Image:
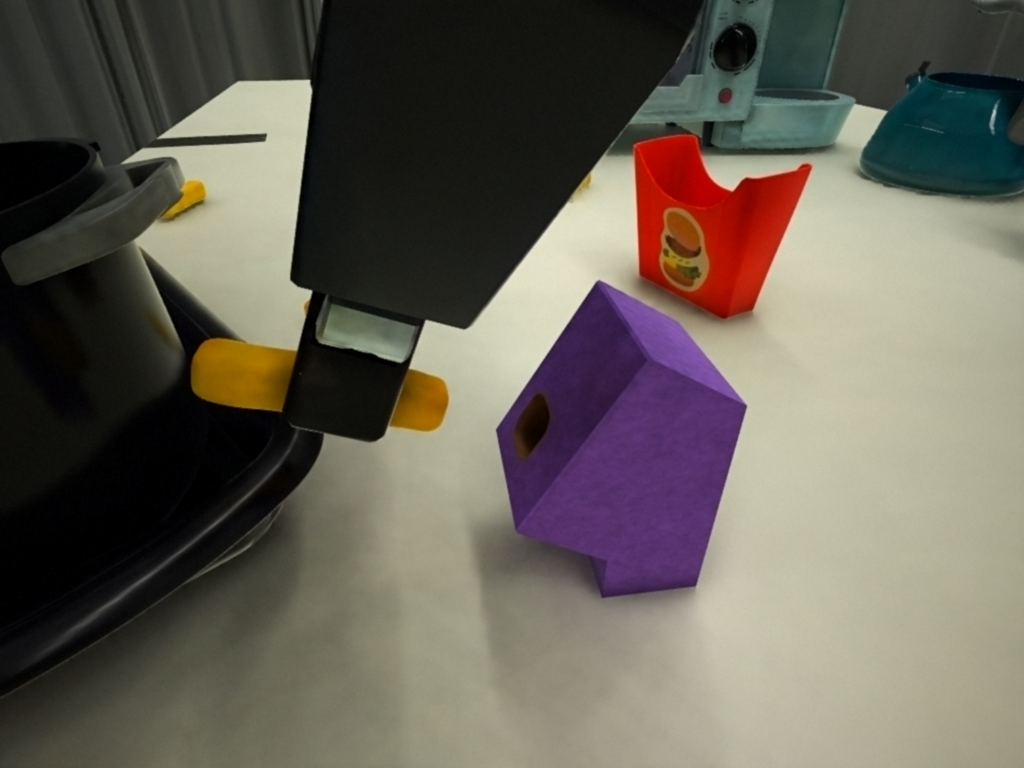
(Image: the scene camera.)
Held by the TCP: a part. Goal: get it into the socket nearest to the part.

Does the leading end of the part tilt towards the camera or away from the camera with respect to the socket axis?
Towards

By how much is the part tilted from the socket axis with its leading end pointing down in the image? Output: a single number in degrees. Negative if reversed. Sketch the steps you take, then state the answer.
Leading end at (445, 405)
50 mm back along its center line: (215, 369)
If it were straight, that would be at (224, 321)
The difference has a component of 50.3 px down in the image
At about 4.85 px/mm, that's 50.3 / 4.85 = 10.4 mm
Its rear end leans asin(10.4 / 50) = 12° that way, so its leading end points up in the image
Answer: -12

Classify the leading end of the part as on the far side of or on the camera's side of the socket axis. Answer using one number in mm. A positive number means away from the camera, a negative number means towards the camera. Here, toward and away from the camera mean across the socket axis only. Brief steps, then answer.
Leading end at (445, 405), socket at (531, 425)
Gap along the axis ≈ 20.7 mm
Pushed straight in, it lands at (520, 433)
Its miss has a component of 7.2 px away from the camera
Scale that way ≈ 1.75 px/mm
Offset = 7.2 / 1.75 = 4.1 mm
Answer: +4.1

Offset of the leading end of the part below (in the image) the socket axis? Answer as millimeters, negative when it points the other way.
+2.9

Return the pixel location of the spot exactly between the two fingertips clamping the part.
(338, 407)

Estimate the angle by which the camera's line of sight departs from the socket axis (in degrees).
64°

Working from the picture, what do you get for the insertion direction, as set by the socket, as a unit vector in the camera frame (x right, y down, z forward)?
[0.85, 0.36, 0.38]

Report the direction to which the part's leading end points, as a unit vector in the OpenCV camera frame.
[0.95, 0.16, 0.26]

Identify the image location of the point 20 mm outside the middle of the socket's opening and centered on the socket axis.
(458, 396)
